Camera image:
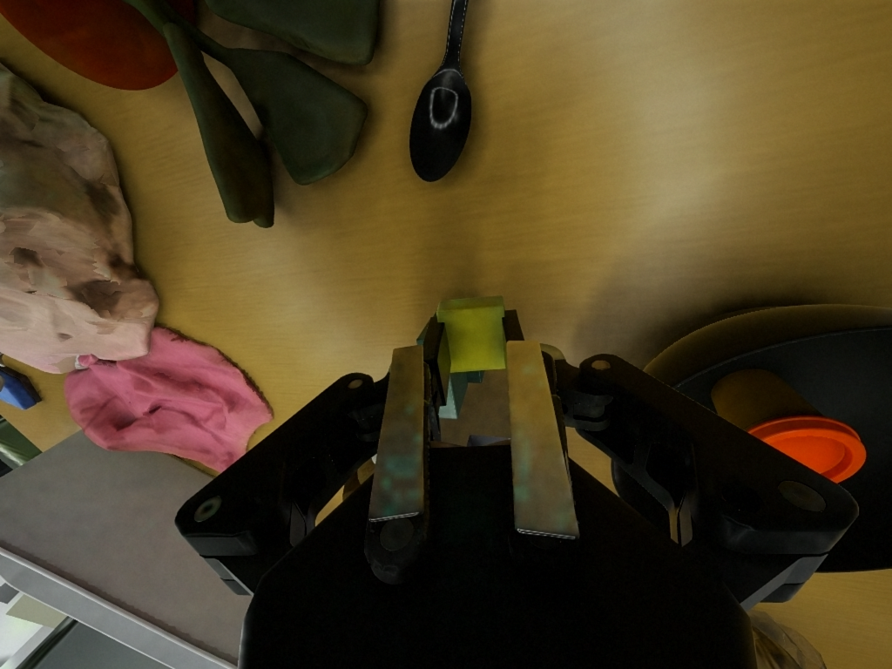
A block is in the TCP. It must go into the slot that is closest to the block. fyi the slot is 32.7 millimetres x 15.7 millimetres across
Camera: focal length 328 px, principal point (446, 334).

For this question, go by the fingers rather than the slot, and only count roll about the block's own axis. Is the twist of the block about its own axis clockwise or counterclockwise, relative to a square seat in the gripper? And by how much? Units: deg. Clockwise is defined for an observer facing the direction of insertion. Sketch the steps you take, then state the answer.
Across its leading end, its midline runs from (447, 366) to (506, 363)
Square in the fingers, that would run from (447, 367) to (506, 362)
So it's rolled about 1° clockwise
Answer: Clockwise, 1°
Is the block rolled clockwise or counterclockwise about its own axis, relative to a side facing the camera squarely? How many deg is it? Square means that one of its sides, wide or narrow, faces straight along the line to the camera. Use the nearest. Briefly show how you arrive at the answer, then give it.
Across its leading end, its midline runs from (447, 366) to (506, 363)
Square to the camera, that would run from (447, 368) to (506, 361)
So it's rolled about 4° clockwise
Answer: Clockwise, 4°
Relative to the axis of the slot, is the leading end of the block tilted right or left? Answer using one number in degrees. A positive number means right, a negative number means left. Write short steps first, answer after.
Leading end at (477, 364)
30 mm back along its center line: (470, 308)
If it were straight, that would be at (469, 308)
The difference has a component of 1.3 px right
At about 2.29 px/mm, that's 1.3 / 2.29 = 0.6 mm
Its tail end leans asin(0.6 / 30) = 1° that way, so its leading end points left
Answer: -1
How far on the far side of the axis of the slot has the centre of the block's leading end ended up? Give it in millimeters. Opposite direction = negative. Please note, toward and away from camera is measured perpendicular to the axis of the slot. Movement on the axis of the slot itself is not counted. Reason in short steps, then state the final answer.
Leading end at (477, 364), slot at (494, 447)
Gap along the axis ≈ 60.7 mm
Pushed straight in, it lands at (489, 451)
Its miss has a component of 4.1 px toward the camera
Scale that way ≈ 1.4 px/mm
Offset = 4.1 / 1.4 = 2.9 mm
Answer: -2.9
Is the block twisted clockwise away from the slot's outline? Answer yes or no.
No
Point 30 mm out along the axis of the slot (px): (489, 408)
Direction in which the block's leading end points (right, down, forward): [0.14, 0.87, 0.48]
